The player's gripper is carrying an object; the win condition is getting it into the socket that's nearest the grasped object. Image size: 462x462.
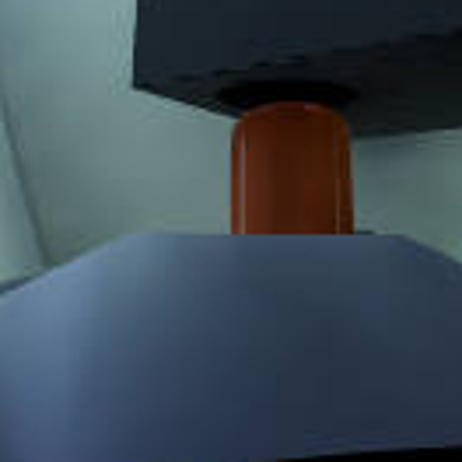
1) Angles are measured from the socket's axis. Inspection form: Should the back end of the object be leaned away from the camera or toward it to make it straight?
The back end should be leaned 11° away from the camera.
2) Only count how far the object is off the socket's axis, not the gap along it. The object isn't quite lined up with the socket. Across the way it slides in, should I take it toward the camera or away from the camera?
toward
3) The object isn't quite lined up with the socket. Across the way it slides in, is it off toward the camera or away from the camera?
away
